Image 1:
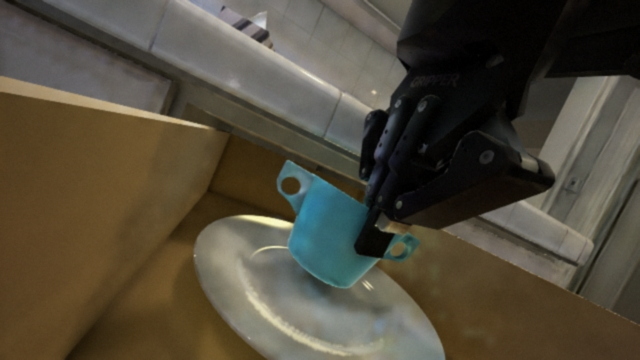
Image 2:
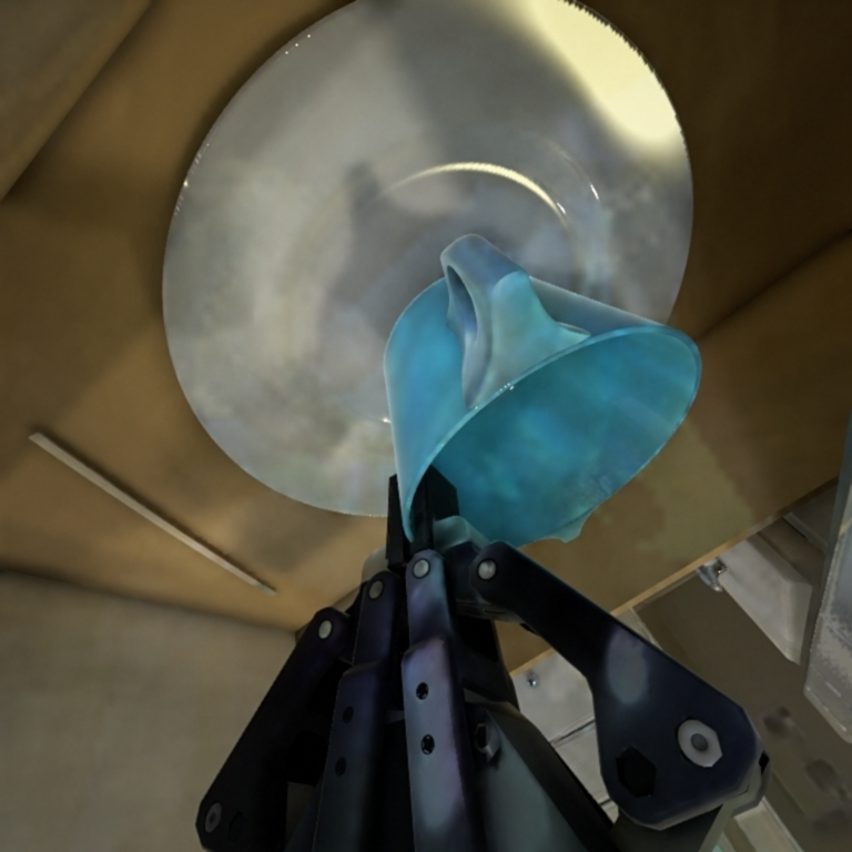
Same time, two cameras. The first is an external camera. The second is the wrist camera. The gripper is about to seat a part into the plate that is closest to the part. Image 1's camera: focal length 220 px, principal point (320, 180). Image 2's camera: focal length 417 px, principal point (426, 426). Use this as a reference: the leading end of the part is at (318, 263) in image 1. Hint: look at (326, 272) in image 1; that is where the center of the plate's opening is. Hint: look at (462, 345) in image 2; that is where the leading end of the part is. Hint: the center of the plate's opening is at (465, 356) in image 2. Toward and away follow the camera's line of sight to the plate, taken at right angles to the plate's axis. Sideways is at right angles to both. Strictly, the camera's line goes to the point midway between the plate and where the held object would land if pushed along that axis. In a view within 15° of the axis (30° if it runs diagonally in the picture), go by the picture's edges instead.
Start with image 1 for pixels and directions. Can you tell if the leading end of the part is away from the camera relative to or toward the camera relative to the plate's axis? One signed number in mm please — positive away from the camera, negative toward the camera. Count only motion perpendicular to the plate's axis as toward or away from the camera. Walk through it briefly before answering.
Image 1: leading end at (318, 263), plate at (326, 272)
Image 2: leading end at (462, 345), plate at (465, 356)
Let g be the gap along the axis, d the offset away from image 1's camera, and s the offset to the right in image 1
s ≈ -9.4 mm
In image 1 it looks 4.1 mm out along the axis: 0.92 g + 0.4 d + 0.01 s = 4.1
In image 2 it looks 1.6 mm across the axis (right is positive): 0.9 d - 0.44 s = 1.6
Solving: g = 5.8 mm, d = -2.8 mm
Answer: -2.8

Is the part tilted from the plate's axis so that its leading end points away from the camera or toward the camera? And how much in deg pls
toward, 5°
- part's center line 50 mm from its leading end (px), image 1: (347, 215)
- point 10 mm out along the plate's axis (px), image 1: (330, 262)
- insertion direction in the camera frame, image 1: [-0.40, 0.91, 0.06]
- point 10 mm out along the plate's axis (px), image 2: (474, 368)
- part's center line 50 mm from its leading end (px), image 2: (530, 431)
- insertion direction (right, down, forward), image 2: [-0.29, -0.62, 0.73]
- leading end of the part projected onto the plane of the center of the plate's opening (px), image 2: (457, 338)
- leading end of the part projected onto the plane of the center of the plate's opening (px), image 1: (316, 268)
